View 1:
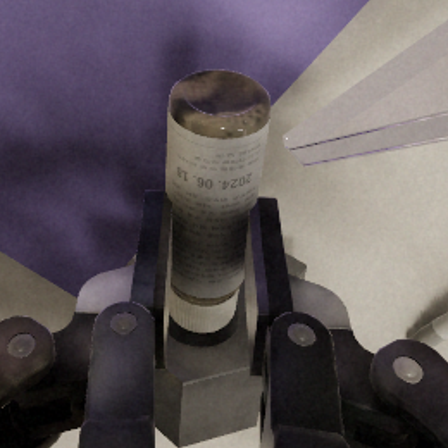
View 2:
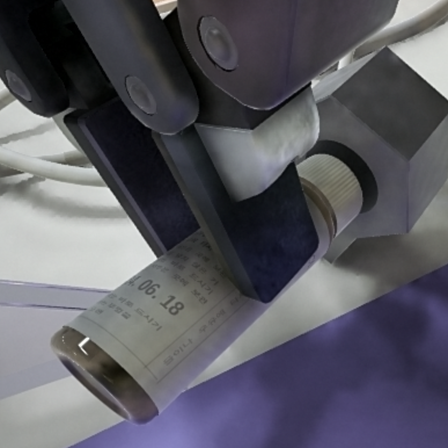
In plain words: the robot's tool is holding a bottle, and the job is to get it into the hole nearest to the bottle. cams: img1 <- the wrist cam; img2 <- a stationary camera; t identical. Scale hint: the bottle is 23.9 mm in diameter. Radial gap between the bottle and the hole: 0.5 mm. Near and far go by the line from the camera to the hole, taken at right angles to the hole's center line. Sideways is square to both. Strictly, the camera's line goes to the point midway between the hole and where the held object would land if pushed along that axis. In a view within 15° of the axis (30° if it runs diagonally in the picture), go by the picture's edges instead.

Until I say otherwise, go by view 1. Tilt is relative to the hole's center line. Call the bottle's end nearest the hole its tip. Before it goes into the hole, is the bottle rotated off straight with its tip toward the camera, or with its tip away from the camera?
It's rotated with its tip away from the camera.
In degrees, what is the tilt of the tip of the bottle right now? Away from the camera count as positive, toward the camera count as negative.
+7°
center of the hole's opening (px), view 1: [198, 313]
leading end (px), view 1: [200, 303]
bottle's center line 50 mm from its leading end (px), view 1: [212, 182]
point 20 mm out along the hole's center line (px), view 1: [202, 264]
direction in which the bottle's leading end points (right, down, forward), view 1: [-0.02, 0.82, 0.58]
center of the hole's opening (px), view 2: [341, 178]
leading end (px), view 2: [333, 187]
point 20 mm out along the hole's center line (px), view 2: [301, 221]
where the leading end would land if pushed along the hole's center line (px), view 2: [340, 179]
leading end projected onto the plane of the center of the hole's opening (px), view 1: [200, 312]
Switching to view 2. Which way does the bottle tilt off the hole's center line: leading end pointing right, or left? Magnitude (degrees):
right, 5 deg
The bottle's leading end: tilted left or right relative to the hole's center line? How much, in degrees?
right, 5 deg
